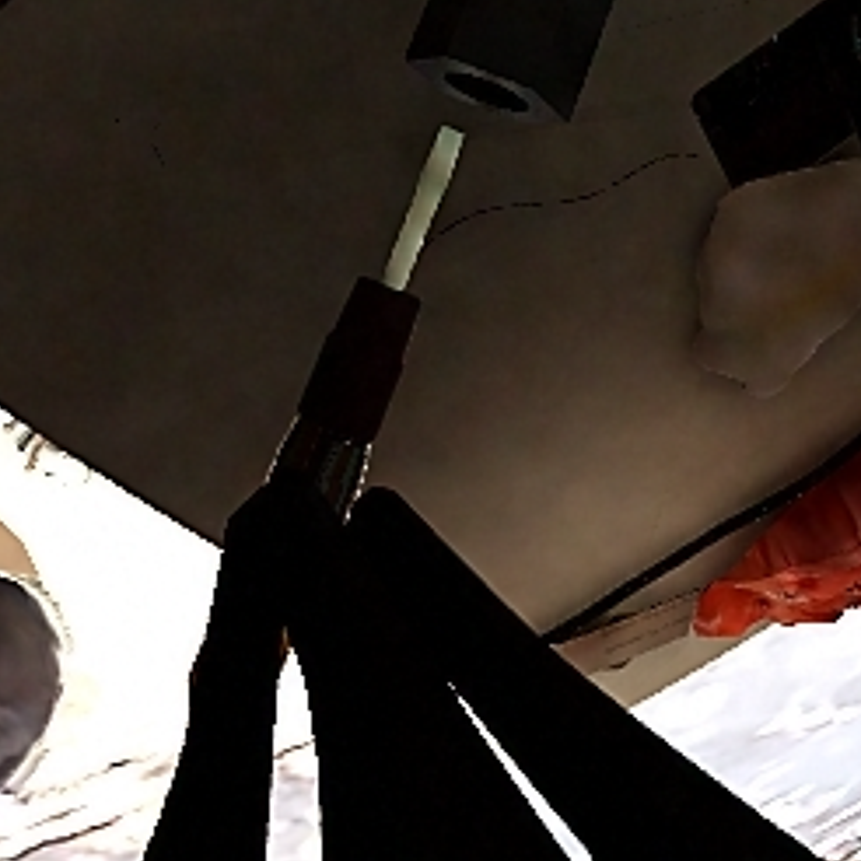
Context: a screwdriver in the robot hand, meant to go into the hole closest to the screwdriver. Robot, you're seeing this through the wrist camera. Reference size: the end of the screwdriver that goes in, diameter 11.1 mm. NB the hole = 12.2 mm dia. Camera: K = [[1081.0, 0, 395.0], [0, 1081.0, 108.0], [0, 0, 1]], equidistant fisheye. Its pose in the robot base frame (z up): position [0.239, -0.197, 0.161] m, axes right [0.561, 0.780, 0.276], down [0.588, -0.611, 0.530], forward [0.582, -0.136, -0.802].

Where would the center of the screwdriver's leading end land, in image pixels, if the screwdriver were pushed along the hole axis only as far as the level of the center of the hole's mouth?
(470, 89)
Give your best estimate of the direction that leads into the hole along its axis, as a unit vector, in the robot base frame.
[-0.22, 0.82, -0.53]
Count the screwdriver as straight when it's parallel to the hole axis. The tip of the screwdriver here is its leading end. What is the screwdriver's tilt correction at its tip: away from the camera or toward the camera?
The tip needs 4.1° away from the camera.
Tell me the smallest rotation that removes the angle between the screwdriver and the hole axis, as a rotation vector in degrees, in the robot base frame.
[-3, -2, -2]
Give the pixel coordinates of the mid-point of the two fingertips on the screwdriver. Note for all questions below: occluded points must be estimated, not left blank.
(311, 501)
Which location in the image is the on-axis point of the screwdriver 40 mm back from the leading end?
(341, 413)
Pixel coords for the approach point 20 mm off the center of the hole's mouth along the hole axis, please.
(429, 233)
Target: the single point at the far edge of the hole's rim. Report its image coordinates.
(481, 101)
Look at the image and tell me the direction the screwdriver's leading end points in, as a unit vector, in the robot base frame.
[-0.27, 0.83, -0.48]
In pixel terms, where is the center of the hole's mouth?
(485, 91)
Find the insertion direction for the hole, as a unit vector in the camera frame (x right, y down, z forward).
[0.37, -0.91, 0.19]
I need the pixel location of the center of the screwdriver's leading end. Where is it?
(453, 130)
